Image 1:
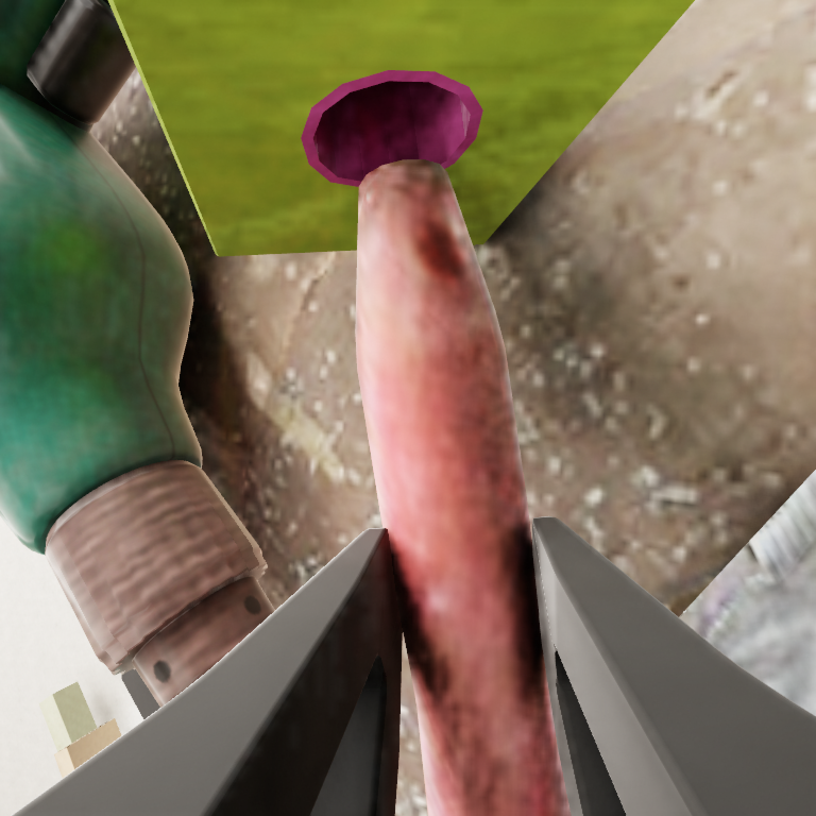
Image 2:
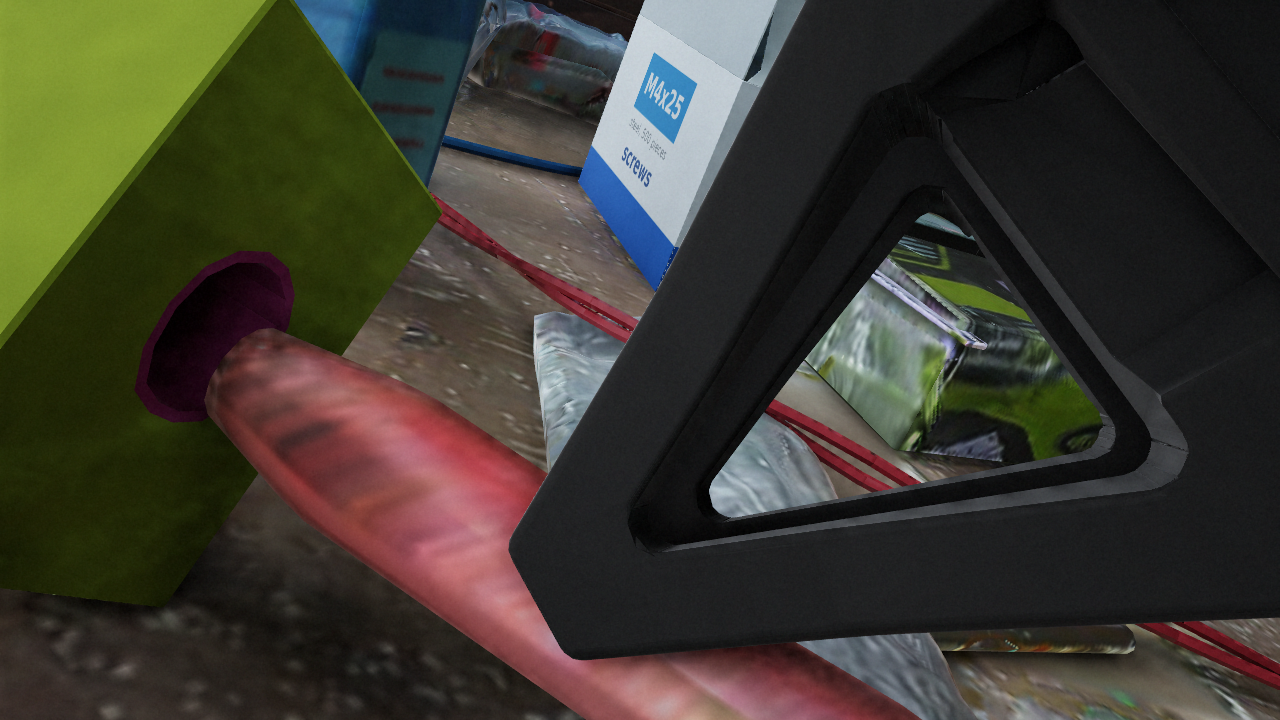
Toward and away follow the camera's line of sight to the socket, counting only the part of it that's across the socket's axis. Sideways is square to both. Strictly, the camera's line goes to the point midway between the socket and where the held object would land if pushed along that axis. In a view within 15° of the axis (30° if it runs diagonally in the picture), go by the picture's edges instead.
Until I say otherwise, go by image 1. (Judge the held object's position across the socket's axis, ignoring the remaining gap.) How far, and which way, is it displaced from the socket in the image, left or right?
1 mm right

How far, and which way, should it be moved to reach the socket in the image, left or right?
1 mm left

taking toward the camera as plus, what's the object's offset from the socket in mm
-2 mm
